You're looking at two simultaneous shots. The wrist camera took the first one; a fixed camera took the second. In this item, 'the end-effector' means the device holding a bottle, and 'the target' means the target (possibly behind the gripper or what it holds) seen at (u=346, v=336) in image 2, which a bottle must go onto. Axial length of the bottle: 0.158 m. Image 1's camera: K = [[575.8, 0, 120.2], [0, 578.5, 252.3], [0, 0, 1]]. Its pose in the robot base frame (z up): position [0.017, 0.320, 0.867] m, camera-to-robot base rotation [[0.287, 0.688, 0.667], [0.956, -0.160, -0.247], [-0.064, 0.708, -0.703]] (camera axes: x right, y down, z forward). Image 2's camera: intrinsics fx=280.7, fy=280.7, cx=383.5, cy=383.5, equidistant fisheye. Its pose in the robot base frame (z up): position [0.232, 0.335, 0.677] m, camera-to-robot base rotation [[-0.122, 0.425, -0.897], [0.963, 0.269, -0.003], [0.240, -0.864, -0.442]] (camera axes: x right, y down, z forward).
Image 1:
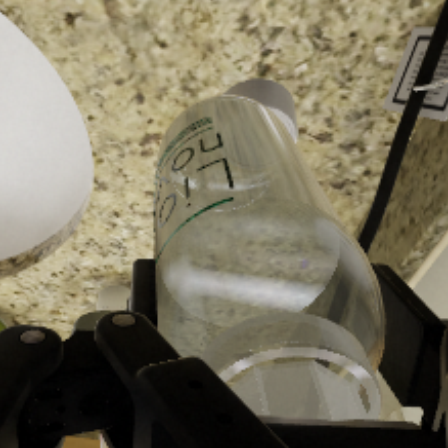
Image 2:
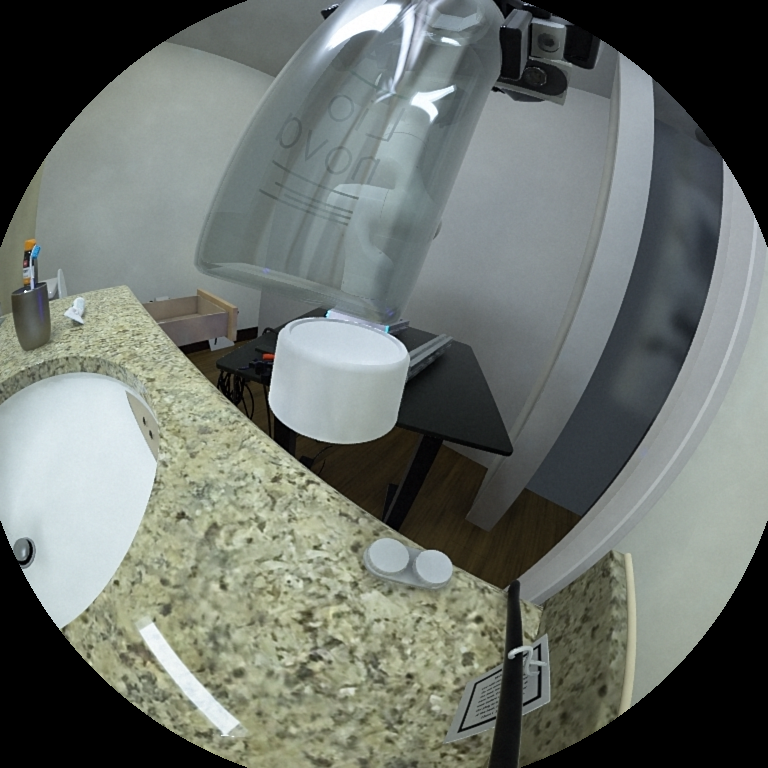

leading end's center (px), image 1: (222, 157)
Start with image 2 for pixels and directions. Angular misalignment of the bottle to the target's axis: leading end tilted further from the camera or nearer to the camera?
nearer
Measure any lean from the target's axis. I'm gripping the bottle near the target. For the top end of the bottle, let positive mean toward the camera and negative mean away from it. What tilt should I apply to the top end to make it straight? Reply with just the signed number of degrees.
10.6
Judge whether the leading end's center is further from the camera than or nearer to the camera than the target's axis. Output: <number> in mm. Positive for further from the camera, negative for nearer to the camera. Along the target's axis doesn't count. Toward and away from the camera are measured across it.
5
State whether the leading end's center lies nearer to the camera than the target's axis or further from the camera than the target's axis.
further
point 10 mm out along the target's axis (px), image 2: (355, 298)
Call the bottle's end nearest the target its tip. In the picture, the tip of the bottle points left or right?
left
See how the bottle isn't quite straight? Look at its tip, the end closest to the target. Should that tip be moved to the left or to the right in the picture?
Right
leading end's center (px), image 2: (294, 294)
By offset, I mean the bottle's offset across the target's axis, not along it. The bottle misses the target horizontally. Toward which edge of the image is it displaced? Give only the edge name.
left
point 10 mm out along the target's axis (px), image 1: (260, 153)
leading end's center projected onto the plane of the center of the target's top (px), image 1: (221, 147)
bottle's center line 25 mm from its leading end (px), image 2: (327, 205)
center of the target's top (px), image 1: (257, 140)
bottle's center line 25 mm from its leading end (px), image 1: (228, 182)
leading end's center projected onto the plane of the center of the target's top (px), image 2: (291, 322)
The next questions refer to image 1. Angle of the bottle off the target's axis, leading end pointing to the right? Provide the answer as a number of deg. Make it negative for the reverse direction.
-4.0
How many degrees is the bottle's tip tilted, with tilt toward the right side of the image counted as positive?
-4.0°
